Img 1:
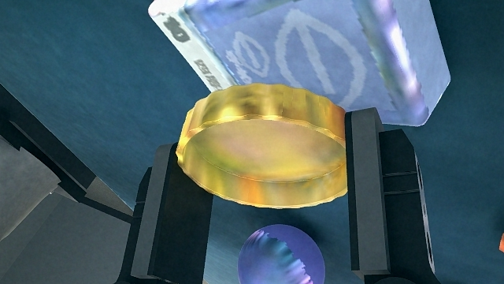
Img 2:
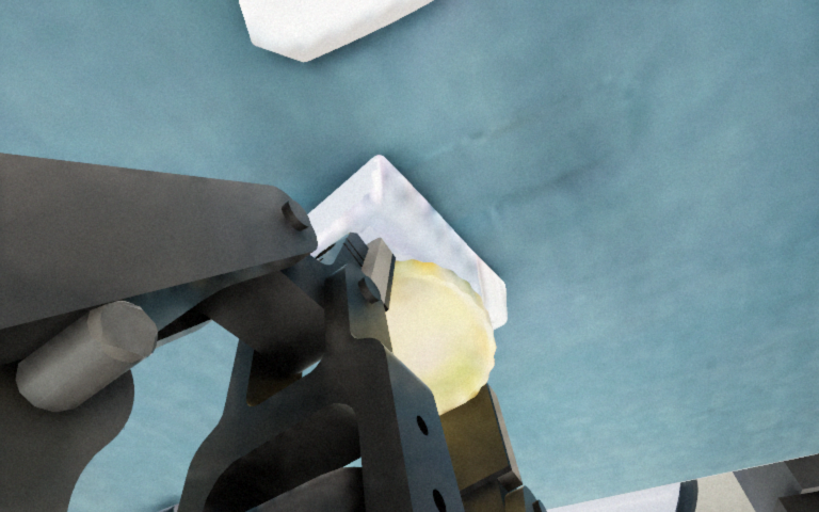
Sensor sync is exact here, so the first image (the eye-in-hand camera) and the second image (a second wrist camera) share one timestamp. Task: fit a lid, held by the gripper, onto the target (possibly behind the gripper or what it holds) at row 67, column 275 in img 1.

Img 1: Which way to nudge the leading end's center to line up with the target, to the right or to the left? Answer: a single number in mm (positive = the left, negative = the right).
8.4
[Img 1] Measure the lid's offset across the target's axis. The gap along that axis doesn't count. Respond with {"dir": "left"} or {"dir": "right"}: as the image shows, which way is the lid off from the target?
{"dir": "right"}
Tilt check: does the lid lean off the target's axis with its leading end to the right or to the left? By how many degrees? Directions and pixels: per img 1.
left, 18 degrees
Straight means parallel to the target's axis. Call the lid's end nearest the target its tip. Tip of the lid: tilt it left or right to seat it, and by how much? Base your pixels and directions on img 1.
Right by 18°
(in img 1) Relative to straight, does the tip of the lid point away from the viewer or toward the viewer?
away
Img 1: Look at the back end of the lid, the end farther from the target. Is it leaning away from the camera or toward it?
Toward it
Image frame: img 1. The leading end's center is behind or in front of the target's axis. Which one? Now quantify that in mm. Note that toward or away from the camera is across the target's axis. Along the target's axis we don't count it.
behind, 4.5 mm
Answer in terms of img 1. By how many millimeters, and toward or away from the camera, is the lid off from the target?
4.5 mm away from the camera.
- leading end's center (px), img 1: [270, 138]
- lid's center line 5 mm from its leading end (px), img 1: [268, 154]
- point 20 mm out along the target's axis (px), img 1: [244, 121]
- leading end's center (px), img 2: [410, 332]
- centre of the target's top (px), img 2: [393, 306]
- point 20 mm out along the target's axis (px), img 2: [394, 353]
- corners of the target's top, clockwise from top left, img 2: [263, 283], [375, 199], [510, 325], [406, 379]
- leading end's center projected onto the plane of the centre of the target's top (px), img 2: [409, 289]
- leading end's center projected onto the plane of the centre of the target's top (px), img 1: [296, 89]
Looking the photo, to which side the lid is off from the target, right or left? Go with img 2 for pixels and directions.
Right
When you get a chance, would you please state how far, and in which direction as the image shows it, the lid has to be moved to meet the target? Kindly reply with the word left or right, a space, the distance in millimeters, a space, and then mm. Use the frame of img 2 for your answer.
left 5.2 mm
